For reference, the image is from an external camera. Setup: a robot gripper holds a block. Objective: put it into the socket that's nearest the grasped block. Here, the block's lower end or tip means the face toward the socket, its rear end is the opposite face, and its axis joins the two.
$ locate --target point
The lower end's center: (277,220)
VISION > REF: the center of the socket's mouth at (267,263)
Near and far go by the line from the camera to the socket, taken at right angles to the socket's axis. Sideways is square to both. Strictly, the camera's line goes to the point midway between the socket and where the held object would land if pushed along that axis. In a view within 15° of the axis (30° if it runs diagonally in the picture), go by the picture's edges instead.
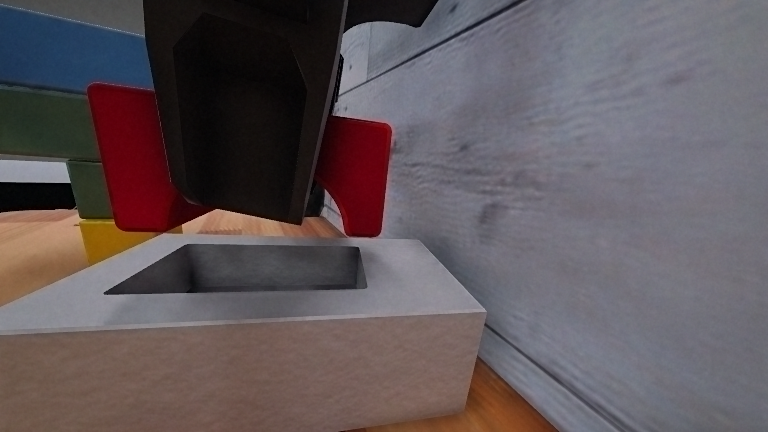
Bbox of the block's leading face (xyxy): [113, 205, 381, 238]
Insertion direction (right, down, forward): [-0.10, 0.97, 0.24]
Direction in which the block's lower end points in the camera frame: [-0.10, 0.97, 0.23]
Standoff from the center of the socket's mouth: 14.1 mm
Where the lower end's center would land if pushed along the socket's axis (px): (278,262)
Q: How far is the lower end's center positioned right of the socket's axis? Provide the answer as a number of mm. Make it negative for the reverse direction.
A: 3.2
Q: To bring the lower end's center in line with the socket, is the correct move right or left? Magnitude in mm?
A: Left, 3.2 mm
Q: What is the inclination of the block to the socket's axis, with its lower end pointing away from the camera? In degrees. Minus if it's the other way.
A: 0
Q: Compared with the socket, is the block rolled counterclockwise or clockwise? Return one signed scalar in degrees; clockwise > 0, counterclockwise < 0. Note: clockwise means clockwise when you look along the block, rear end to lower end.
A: -1
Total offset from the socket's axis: 3.2 mm
